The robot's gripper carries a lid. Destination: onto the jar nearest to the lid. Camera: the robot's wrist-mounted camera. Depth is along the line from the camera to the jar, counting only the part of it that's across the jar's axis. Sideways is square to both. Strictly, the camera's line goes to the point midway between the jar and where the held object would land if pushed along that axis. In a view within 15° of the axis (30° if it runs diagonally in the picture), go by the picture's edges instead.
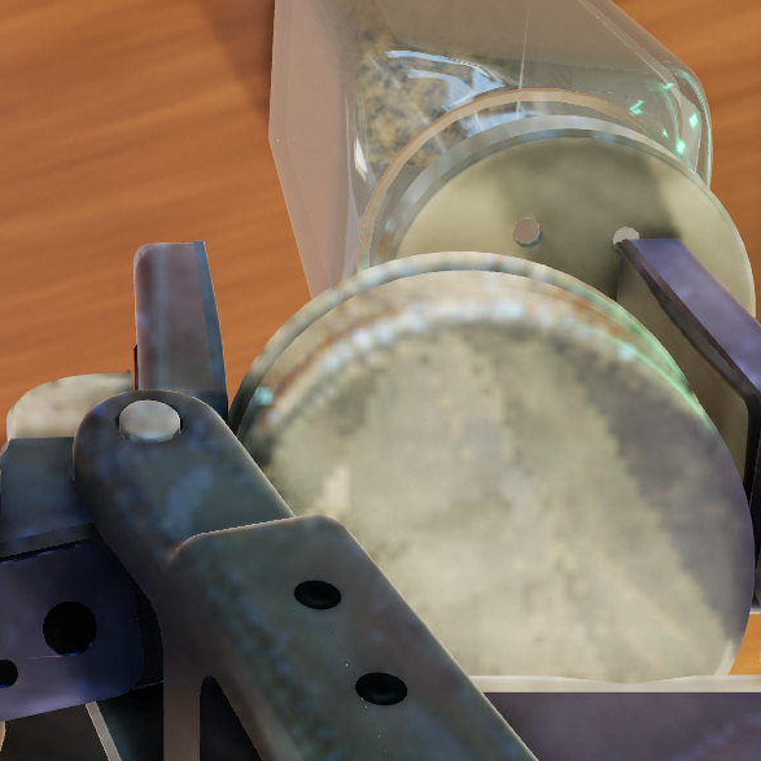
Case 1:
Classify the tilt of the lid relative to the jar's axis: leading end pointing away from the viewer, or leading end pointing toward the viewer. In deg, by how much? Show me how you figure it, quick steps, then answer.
If it were straight, the lid would be seen about 34° from end-on
It's seen about 28° from end-on
Its tail end leans 34 - 28 = 6° toward the viewer, so its leading end points away from the viewer
Answer: 6° away
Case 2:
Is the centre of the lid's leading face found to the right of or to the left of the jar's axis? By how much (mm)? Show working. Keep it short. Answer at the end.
Leading end at (467, 503), jar at (566, 321)
Gap along the axis ≈ 28.4 mm
Pushed straight on, it lands at (403, 362)
Its miss has a component of 161.1 px to the left
Scale that way ≈ 9.39 px/mm
Offset = 161.1 / 9.39 = 17.2 mm
Answer: 17.2 mm left
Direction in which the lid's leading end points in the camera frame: [0.00, -0.18, 0.98]
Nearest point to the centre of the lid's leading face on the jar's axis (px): (662, 456)
